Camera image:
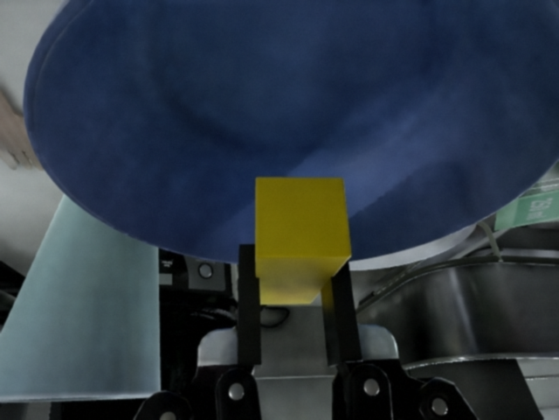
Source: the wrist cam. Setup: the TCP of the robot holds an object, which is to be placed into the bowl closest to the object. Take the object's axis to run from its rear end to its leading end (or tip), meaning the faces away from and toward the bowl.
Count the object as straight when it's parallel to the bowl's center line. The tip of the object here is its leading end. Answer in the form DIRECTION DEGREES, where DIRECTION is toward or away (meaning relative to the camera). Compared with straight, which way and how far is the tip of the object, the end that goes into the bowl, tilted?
toward 4
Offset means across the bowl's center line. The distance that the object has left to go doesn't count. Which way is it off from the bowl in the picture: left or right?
Left
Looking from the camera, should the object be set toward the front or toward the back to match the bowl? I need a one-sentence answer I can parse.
It should be set toward the front.
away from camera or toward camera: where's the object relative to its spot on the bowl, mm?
away from camera, 16 mm
